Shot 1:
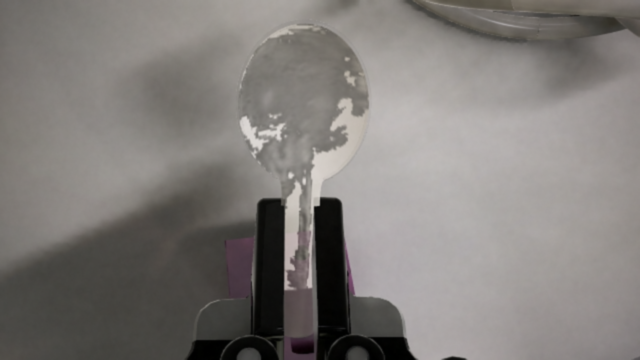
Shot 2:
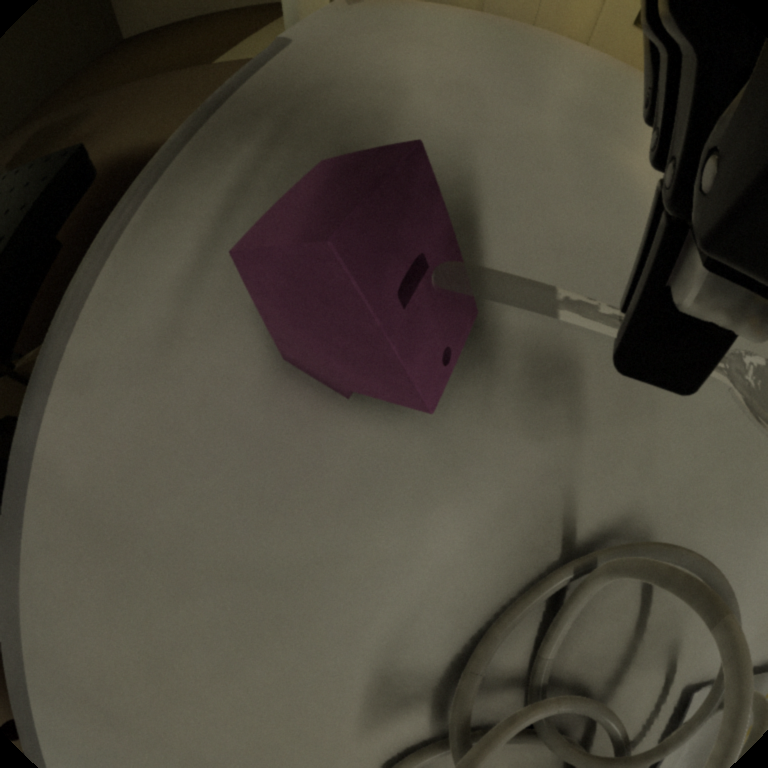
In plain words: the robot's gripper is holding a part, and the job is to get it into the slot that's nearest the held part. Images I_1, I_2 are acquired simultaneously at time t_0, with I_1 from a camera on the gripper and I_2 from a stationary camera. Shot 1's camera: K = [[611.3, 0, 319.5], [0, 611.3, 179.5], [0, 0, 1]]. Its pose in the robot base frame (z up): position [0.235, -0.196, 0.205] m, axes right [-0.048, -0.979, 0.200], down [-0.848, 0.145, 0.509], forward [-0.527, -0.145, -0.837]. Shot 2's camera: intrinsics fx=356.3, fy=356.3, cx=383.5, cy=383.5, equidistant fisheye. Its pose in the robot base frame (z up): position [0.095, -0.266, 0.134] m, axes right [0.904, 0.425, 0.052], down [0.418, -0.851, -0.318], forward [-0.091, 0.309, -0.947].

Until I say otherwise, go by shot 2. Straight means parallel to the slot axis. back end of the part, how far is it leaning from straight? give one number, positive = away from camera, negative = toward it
+8°
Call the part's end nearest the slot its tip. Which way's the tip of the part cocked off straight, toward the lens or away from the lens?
Toward
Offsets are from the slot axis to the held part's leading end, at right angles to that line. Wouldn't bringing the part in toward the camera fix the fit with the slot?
Yes
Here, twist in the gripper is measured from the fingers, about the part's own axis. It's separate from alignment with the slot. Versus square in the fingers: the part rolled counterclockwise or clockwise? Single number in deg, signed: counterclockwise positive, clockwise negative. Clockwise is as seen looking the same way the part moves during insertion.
-2
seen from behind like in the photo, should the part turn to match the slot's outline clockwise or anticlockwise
anticlockwise
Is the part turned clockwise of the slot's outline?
Yes.
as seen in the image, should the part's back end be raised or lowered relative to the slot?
it should be raised.
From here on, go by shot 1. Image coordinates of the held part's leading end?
[296, 335]
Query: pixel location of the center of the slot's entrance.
[314, 343]
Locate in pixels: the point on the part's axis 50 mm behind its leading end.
[299, 245]
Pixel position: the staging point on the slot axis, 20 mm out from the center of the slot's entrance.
[317, 326]
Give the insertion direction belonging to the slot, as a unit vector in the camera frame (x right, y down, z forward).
[-0.06, 0.49, 0.87]
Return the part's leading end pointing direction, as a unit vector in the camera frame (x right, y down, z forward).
[-0.05, 0.67, 0.74]
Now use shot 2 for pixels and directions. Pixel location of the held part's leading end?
[434, 271]
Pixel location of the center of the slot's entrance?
[413, 278]
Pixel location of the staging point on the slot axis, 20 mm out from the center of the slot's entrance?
[492, 284]
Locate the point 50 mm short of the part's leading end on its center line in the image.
[629, 334]
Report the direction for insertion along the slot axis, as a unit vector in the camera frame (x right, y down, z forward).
[-0.81, -0.21, 0.54]
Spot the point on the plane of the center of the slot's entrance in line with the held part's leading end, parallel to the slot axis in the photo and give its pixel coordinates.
[426, 271]
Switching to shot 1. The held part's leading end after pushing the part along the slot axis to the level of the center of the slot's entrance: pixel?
[295, 336]
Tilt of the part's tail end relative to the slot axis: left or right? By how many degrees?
0°
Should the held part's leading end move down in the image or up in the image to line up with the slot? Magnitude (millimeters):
Down, 2 mm
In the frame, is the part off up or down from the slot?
up
